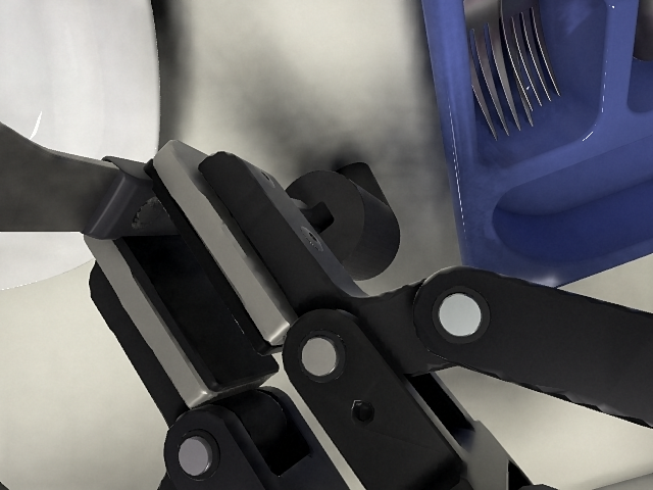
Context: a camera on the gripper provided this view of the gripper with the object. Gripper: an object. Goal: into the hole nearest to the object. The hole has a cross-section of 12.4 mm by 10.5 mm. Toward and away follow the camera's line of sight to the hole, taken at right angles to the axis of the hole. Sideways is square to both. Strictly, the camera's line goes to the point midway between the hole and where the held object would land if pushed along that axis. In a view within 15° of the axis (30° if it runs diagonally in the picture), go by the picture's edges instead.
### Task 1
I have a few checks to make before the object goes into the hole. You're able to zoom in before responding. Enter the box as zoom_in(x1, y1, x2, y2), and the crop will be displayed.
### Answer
zoom_in(250, 170, 360, 280)
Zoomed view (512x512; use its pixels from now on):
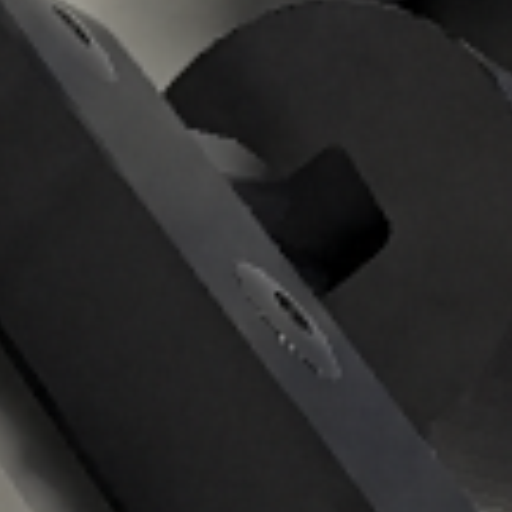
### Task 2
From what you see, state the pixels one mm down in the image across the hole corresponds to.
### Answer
12.2
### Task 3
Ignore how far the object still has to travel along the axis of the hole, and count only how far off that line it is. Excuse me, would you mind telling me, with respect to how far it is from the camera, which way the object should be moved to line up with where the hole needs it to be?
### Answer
Nearer the camera
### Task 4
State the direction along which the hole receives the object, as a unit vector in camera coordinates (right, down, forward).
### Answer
[0.41, 0.14, 0.90]
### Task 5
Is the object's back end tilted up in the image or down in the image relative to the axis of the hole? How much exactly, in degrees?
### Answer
down, 5°
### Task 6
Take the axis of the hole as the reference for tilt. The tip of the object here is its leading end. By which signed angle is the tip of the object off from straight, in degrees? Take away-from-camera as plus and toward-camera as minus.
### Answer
+15°
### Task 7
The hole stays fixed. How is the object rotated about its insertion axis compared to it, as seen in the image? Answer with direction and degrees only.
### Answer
counterclockwise 18 degrees
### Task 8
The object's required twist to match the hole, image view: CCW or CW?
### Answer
CW
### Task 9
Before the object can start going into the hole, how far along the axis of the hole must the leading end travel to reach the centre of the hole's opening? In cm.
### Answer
1.04 cm
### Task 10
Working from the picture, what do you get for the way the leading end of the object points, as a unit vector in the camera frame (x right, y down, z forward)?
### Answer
[0.22, -0.03, 0.98]
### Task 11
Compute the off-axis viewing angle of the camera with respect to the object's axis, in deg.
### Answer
16°
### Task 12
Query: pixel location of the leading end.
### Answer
(235, 207)
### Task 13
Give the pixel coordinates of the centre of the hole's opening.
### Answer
(310, 232)
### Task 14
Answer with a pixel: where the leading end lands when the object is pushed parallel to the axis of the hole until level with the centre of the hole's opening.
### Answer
(292, 232)
